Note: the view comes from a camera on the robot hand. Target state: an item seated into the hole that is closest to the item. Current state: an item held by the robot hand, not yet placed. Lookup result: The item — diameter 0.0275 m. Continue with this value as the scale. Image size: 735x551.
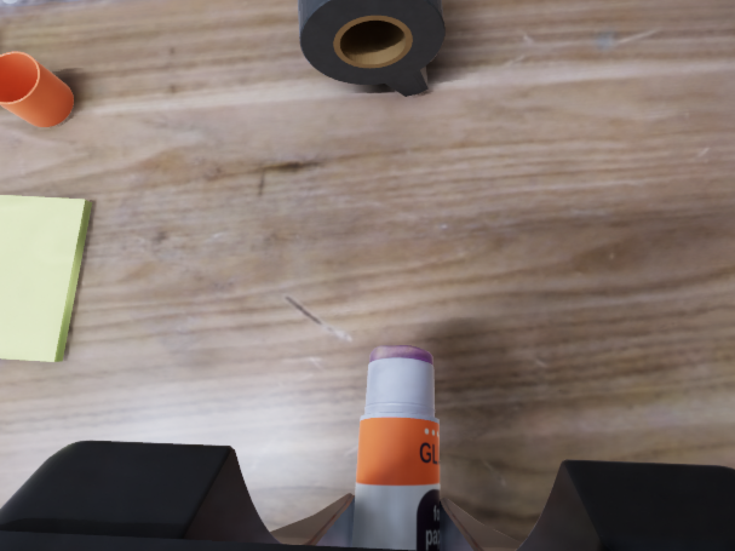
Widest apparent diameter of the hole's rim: 66 px
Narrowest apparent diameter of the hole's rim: 44 px
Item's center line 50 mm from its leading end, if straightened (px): [413, 495]
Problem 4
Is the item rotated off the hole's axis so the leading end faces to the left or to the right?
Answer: Right
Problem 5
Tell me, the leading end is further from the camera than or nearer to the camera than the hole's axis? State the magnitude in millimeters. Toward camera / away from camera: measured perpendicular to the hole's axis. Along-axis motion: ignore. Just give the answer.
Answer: Further, 0.3 mm
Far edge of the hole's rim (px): [375, 64]
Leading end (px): [401, 351]
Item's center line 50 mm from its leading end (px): [396, 503]
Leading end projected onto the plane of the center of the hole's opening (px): [373, 44]
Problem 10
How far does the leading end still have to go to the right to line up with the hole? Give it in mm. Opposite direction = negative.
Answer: -0.2
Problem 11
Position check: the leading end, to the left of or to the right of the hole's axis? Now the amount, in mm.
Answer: Right, 0.2 mm
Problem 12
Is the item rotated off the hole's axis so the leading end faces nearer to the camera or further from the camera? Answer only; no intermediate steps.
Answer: Further
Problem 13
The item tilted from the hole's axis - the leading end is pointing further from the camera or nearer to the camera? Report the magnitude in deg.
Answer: Further, 18°
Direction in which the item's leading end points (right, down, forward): [0.04, -0.88, 0.47]
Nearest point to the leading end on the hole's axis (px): [400, 351]
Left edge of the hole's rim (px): [340, 47]
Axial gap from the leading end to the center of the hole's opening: 129.4 mm
